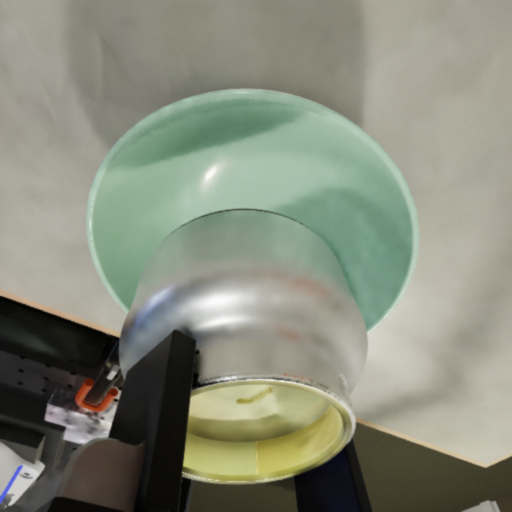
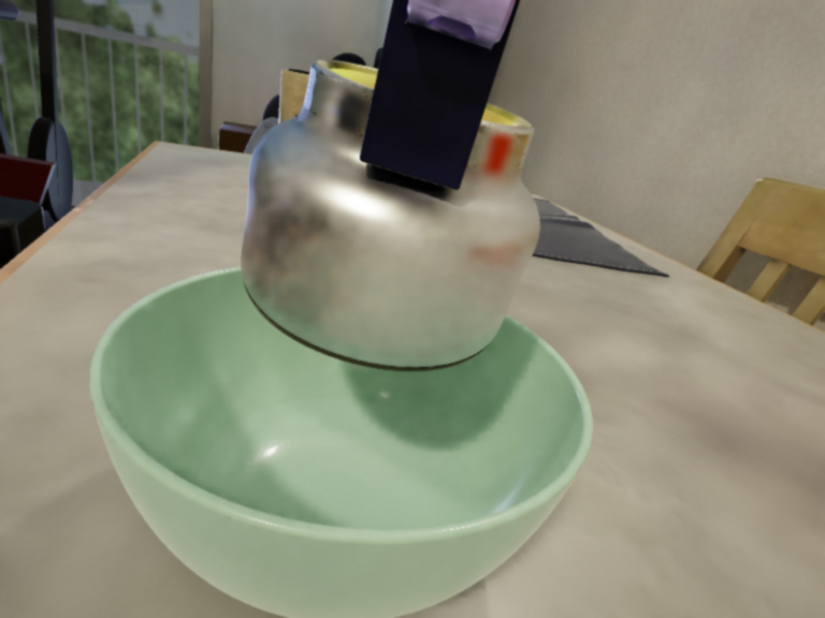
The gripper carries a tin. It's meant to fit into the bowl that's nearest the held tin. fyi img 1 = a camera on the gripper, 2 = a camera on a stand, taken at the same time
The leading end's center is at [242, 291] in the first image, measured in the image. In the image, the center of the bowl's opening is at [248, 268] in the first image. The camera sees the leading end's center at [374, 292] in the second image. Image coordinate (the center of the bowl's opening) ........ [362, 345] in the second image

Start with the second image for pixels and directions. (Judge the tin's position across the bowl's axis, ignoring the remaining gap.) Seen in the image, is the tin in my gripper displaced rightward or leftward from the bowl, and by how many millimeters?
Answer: Rightward, 1 mm
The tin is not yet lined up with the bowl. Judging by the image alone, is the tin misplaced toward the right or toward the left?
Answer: Toward the right
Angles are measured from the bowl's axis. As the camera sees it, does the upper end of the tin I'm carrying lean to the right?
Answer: Yes
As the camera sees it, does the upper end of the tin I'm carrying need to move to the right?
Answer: No
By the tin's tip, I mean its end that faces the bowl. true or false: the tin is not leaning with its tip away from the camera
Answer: false
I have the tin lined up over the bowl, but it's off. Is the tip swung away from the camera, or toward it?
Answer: Away from the camera.
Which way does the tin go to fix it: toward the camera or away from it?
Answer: Toward the camera, 2 mm.
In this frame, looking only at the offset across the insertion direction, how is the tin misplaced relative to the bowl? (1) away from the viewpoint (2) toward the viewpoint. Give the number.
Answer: 1
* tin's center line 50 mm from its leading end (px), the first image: [247, 404]
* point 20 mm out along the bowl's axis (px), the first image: [244, 296]
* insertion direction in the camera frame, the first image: [0.07, -0.58, 0.81]
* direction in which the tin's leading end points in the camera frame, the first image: [-0.06, -0.59, 0.81]
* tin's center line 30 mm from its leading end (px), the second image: [397, 203]
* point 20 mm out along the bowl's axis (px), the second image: [371, 290]
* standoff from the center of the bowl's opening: 19 mm
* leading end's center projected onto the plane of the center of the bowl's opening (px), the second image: [365, 343]
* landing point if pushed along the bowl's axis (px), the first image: [247, 264]
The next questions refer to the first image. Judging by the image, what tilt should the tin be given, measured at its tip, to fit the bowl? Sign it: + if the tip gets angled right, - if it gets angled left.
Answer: 7.5°
